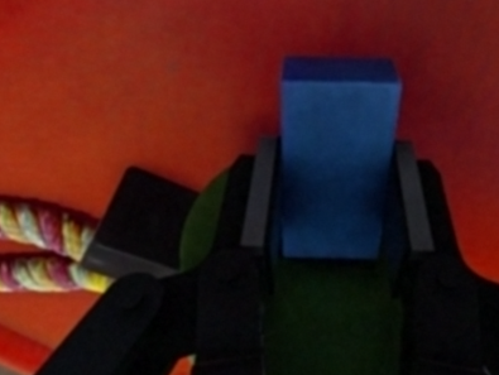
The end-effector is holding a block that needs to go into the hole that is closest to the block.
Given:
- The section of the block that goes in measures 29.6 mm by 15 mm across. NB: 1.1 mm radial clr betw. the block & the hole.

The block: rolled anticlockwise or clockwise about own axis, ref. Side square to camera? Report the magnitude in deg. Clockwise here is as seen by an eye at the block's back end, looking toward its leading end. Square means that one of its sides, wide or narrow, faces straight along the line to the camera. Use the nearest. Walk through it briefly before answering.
Across its leading end, its midline runs from [283, 240] to [375, 243]
Square to the camera, that would run from [283, 238] to [375, 244]
So it's rolled about 3° anticlockwise
Final answer: 3° anticlockwise
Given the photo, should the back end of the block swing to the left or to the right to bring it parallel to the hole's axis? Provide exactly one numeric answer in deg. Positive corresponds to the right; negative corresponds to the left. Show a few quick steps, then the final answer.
Leading end at [329, 241]
50 mm back along its center line: [337, 105]
If it were straight, that would be at [364, 123]
The difference has a component of 32.2 px to the left
At about 3.87 px/mm, that's 32.2 / 3.87 = 8.3 mm
Its back end leans asin(8.3 / 50) = 10° that way, so its leading end points to the right
Final answer: 10
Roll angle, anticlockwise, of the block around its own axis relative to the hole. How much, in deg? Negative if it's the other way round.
1
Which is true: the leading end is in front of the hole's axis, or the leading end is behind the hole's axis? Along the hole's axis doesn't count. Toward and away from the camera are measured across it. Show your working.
Leading end at [329, 241], hole at [327, 241]
Gap along the axis ≈ 3.3 mm
Pushed straight in, it lands at [327, 247]
Its miss has a component of 6.2 px toward the viewer
Scale that way ≈ 2.53 px/mm
Offset = 6.2 / 2.53 = 2.5 mm
Final answer: In front
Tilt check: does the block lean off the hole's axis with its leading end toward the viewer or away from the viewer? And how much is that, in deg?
6° toward
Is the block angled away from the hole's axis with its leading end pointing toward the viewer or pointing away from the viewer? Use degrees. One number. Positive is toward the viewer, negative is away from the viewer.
6
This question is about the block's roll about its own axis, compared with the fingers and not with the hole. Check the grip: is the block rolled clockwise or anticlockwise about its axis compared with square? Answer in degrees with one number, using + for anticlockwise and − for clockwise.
0
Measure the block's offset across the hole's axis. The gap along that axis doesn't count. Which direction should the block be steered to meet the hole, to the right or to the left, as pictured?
It should be steered to the left.
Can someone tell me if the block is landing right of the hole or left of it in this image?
It's landing right of it.
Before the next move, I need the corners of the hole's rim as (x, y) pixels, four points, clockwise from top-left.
[281, 213], [372, 226], [375, 270], [276, 257]
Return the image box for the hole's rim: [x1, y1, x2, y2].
[276, 213, 375, 270]
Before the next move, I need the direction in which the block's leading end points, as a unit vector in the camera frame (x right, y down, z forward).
[-0.03, 0.86, 0.51]
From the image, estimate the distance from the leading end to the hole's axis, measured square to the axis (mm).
2.6
